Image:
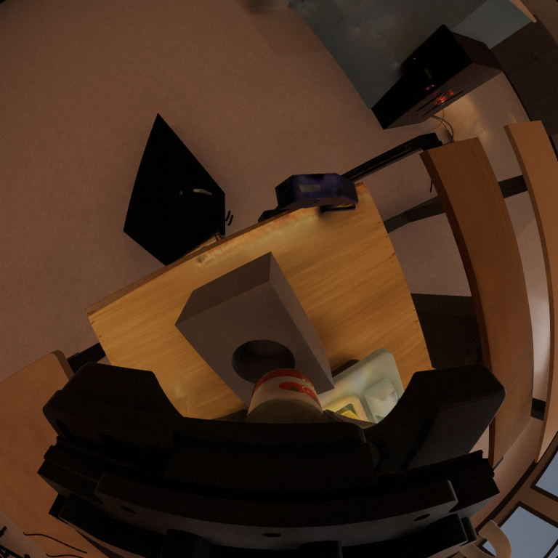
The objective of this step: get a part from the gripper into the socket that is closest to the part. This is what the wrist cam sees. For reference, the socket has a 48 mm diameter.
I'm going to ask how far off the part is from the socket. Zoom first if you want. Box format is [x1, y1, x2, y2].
[200, 320, 380, 500]
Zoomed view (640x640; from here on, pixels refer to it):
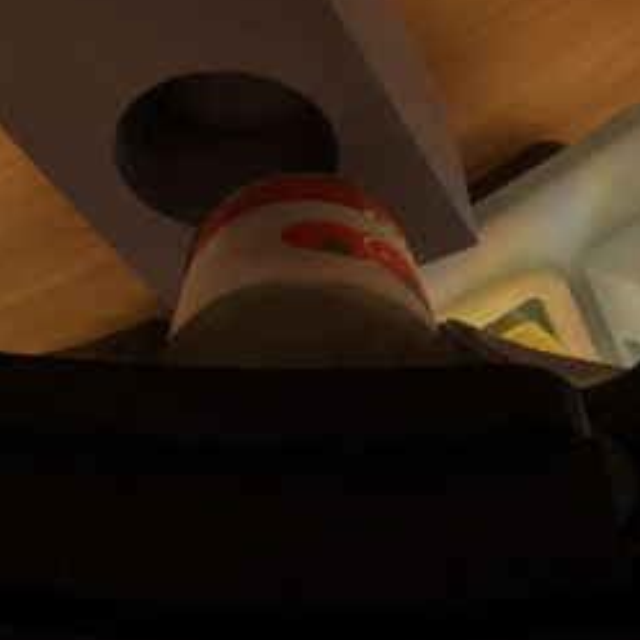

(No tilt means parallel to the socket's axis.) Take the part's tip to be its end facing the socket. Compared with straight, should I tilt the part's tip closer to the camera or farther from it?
Closer to the camera.

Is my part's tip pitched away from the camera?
Yes.

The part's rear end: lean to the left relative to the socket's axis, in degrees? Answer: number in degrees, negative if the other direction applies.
2

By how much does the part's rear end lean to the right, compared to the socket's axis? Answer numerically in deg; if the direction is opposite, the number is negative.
-2

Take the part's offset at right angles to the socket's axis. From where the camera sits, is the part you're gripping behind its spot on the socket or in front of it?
Behind

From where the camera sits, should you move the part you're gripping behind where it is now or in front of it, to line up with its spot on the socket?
In front

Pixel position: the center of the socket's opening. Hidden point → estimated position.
(225, 157)

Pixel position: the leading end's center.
(301, 280)

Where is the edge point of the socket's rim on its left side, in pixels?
(113, 153)

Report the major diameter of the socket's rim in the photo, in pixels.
225

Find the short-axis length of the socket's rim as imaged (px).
159

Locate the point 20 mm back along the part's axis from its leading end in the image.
(302, 321)

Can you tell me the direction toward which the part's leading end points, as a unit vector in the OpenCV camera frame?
[0.01, 0.06, 1.00]

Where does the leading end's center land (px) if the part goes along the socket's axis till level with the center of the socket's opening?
(298, 191)

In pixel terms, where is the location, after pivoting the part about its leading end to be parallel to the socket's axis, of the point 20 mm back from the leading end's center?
(303, 361)
